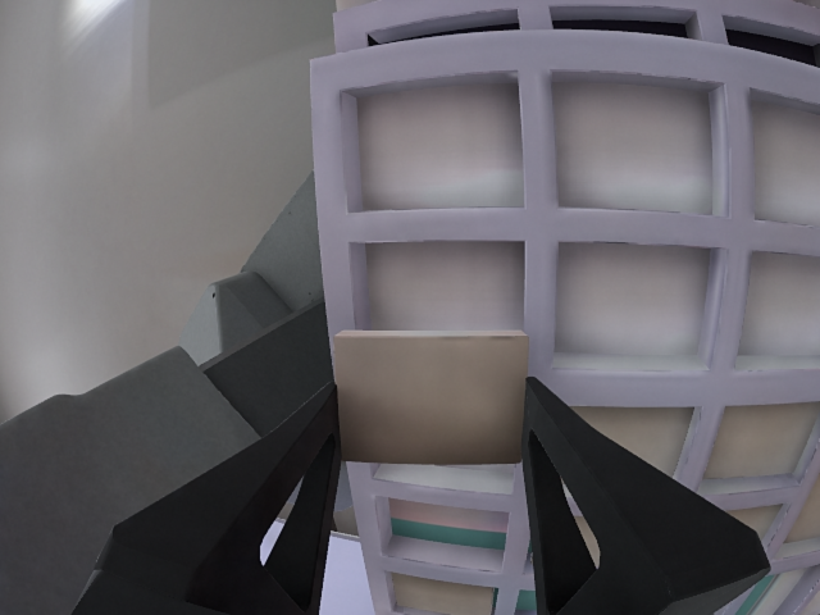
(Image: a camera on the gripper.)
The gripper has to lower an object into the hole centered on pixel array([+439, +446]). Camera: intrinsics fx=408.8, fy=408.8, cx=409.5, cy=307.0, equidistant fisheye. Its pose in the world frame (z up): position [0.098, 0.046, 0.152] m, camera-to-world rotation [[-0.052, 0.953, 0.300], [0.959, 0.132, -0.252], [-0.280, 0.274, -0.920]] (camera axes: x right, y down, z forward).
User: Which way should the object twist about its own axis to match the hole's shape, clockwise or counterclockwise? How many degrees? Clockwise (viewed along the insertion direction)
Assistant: 1° counterclockwise
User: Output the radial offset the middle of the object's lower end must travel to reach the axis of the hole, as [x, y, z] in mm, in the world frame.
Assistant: [32.0, 1.2, 0.0]
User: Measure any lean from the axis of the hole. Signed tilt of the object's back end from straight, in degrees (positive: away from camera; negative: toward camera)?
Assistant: -14°
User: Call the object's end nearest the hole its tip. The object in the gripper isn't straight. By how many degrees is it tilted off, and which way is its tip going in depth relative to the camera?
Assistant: 14°, tip away from the camera
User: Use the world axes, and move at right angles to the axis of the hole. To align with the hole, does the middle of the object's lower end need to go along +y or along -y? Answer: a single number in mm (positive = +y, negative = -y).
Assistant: 1
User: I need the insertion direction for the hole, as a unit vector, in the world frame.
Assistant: [0.00, 0.00, -1.00]
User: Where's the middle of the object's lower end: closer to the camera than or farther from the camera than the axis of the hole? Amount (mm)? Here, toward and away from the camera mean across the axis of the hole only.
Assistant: 31 mm closer
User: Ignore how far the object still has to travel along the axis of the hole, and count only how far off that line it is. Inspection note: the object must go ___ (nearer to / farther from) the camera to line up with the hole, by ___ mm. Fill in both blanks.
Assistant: Farther from, 31 mm
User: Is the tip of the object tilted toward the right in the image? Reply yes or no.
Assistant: no
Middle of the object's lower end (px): (431, 393)
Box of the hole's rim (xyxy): [361, 390, 520, 495]
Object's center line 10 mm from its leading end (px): (430, 404)
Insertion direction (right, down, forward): [0.28, -0.27, 0.92]
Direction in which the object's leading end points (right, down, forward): [0.08, -0.10, 0.99]
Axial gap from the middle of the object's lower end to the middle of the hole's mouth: 18 mm
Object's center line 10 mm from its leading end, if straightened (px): (422, 409)
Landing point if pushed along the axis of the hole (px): (443, 368)
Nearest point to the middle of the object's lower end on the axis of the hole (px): (427, 476)
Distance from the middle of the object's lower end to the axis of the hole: 32 mm
